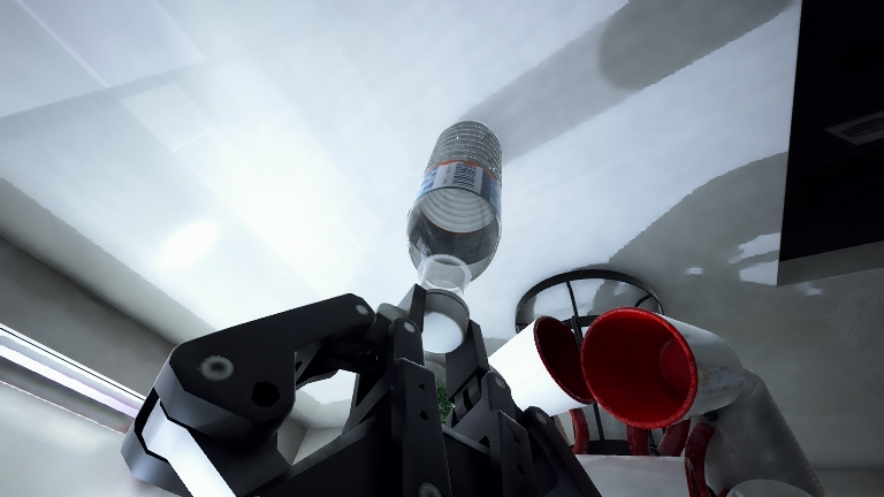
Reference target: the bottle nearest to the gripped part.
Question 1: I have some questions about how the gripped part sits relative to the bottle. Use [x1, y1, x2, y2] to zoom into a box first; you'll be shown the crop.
[390, 190, 560, 360]
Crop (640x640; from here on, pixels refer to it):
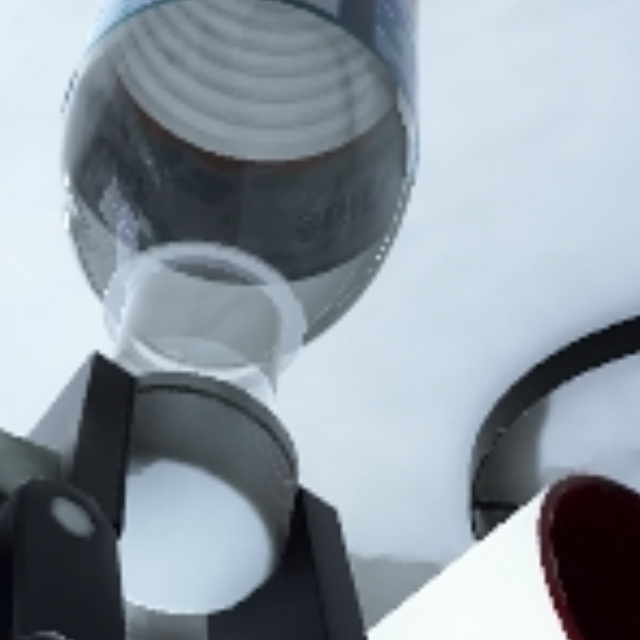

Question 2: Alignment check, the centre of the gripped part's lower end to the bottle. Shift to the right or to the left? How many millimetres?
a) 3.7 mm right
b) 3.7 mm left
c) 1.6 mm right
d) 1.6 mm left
d

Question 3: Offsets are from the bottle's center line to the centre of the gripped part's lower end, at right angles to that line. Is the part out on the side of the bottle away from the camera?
No

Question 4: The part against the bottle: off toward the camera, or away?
toward the camera

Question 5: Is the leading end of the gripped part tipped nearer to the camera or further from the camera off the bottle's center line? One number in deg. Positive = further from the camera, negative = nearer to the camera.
7

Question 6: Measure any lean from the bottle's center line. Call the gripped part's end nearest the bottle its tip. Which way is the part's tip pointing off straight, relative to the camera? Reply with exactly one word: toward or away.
away

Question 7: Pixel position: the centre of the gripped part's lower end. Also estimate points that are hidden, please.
(188, 457)

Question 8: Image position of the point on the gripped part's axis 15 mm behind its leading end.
(164, 539)

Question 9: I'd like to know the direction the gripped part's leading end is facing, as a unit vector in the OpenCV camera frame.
[0.19, -0.52, 0.83]

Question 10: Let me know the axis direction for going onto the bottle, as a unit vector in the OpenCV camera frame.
[0.15, -0.64, 0.76]

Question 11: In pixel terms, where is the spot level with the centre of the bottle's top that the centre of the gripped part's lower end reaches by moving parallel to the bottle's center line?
(216, 309)

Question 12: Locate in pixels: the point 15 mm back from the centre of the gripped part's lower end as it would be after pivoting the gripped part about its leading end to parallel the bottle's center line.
(170, 550)
